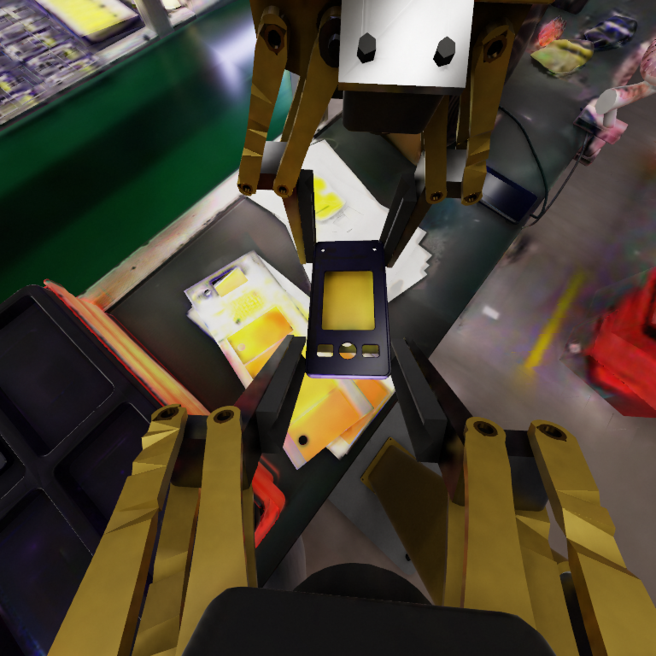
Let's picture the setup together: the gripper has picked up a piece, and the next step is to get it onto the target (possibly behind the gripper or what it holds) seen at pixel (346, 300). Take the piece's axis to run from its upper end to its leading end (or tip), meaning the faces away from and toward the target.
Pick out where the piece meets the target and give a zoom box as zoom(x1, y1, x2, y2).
zoom(250, 190, 490, 430)
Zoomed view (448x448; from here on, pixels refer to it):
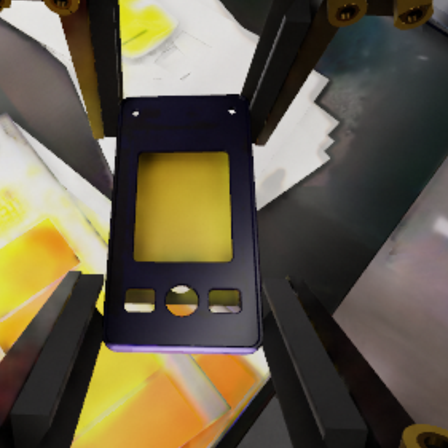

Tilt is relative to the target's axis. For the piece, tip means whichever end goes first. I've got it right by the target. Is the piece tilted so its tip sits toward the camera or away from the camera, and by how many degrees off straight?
Tip toward the camera, 4°

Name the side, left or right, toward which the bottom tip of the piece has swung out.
right

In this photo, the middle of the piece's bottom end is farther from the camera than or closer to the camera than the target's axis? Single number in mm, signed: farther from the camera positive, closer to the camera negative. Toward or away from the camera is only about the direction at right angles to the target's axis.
-7.9

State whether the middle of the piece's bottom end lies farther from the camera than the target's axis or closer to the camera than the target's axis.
closer

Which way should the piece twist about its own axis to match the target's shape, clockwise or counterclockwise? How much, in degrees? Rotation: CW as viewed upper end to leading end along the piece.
0 degrees

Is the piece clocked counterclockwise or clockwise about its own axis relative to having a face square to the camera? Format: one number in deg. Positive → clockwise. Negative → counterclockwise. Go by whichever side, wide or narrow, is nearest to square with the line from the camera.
-1

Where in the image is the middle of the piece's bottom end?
(182, 215)

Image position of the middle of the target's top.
(180, 207)

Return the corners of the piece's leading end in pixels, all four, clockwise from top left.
(121, 105), (247, 103), (262, 356), (102, 352)

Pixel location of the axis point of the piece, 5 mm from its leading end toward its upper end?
(182, 208)

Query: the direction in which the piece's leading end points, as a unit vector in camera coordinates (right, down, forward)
[0.07, 0.38, 0.92]

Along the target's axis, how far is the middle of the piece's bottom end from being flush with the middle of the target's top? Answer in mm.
11.6 mm

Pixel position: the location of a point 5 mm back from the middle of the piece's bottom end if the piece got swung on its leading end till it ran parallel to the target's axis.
(183, 209)

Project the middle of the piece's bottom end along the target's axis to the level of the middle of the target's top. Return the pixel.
(180, 226)
